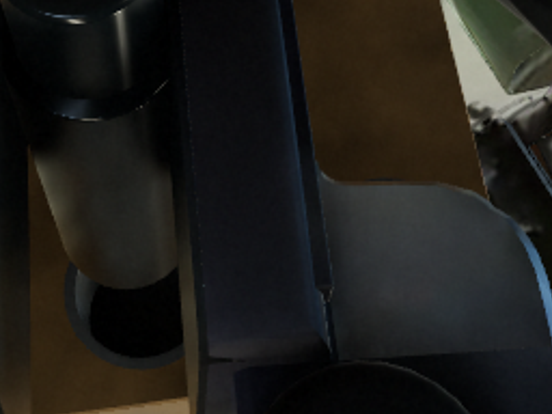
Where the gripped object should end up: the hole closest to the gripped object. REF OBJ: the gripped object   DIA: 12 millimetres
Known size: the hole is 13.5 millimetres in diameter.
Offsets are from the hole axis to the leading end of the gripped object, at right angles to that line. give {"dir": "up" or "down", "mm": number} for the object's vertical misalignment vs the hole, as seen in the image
{"dir": "up", "mm": 2.1}
